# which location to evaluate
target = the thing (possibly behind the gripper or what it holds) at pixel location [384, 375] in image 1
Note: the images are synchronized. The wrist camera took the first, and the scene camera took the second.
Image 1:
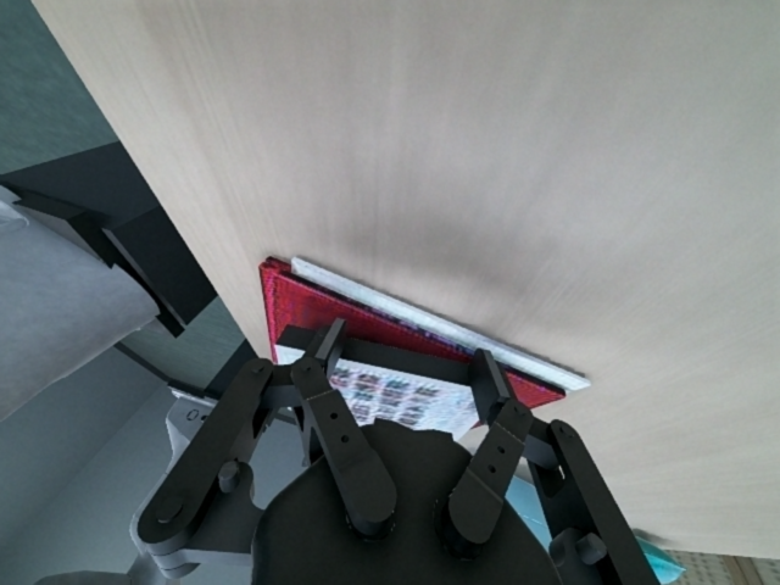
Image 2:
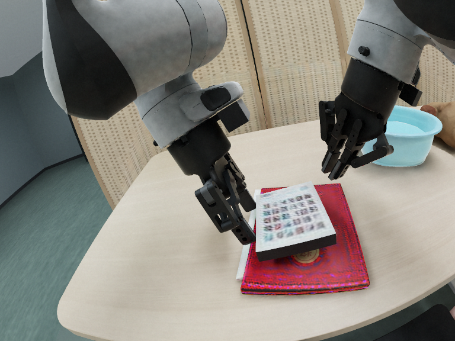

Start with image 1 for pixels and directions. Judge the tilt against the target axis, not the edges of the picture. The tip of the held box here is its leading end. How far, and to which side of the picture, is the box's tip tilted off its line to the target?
7.1° to the left
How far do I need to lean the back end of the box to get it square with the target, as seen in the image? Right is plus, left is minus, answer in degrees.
-7.1°
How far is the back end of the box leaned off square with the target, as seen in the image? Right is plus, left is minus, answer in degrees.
7.1°
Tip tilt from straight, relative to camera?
6.3° away from the camera.
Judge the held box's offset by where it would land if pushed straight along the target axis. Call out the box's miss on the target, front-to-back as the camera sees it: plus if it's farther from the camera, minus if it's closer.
-18.3 mm
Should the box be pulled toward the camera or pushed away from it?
pushed
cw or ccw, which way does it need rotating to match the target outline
cw
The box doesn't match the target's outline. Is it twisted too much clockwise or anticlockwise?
anticlockwise
